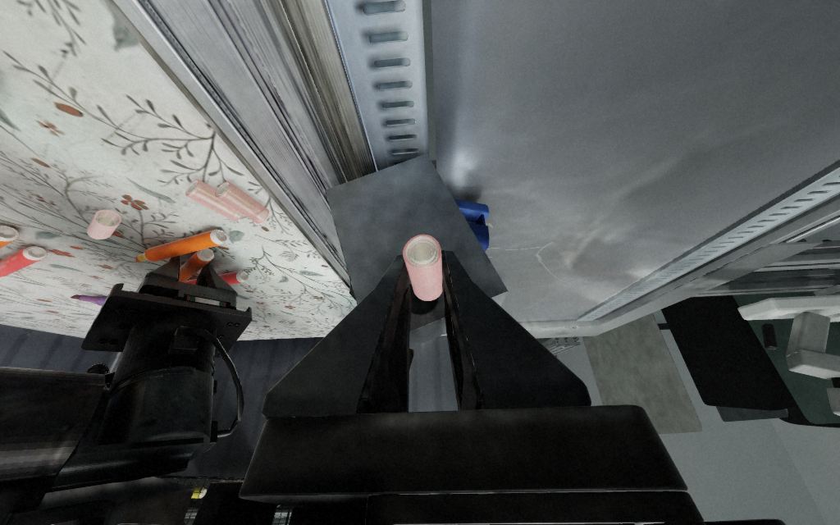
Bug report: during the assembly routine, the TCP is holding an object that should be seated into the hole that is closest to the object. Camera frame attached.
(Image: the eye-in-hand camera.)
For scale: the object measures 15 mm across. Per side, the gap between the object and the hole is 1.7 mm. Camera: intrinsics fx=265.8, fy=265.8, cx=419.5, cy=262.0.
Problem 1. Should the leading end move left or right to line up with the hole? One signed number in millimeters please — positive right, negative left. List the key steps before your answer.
Leading end at (428, 286), hole at (420, 297)
Gap along the axis ≈ 6.0 mm
Pushed straight in, it lands at (428, 291)
Its miss has a component of 9.5 px right
Scale that way ≈ 1.95 px/mm
Offset = 9.5 / 1.95 = 4.9 mm
Final answer: -4.9
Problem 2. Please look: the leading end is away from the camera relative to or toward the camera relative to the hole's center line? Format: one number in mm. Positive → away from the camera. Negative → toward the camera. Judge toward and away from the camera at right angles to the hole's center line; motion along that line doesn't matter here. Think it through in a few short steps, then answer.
Leading end at (428, 286), hole at (420, 297)
Gap along the axis ≈ 6.0 mm
Pushed straight in, it lands at (428, 291)
Its miss has a component of 3.6 px away from the camera
Scale that way ≈ 1.83 px/mm
Offset = 3.6 / 1.83 = 2.0 mm
Final answer: 2.0
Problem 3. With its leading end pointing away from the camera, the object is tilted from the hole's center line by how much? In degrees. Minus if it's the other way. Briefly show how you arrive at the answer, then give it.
If it were straight, the object would be seen about 22° from end-on
It's seen about 24° from end-on
Its back end leans 24 - 22 = 2° away from the camera, so its leading end points toward the camera
Final answer: -2
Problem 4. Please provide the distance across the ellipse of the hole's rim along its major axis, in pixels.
36
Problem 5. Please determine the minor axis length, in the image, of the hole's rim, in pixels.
34
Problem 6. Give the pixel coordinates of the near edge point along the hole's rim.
(424, 314)
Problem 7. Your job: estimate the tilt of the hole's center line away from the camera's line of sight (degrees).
20
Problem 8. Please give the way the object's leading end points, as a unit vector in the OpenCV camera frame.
[0.09, 0.48, 0.87]
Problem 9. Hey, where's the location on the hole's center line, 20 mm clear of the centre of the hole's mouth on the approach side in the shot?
(416, 281)
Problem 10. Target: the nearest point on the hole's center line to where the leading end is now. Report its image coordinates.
(419, 292)
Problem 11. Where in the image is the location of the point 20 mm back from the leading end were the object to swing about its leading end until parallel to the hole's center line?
(424, 269)
